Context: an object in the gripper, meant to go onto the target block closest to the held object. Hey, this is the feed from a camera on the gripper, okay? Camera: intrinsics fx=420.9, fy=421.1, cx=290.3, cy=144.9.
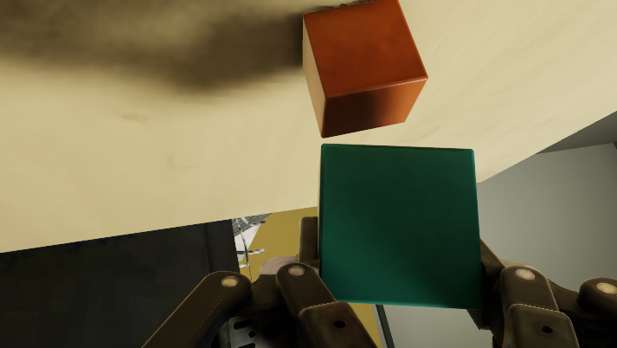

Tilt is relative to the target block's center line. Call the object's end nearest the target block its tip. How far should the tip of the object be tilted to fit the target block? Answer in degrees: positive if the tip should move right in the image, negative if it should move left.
-16°

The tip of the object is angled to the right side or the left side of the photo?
It is angled to the right side.

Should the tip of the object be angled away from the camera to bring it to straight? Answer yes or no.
yes

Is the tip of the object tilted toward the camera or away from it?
toward

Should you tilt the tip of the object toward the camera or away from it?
away
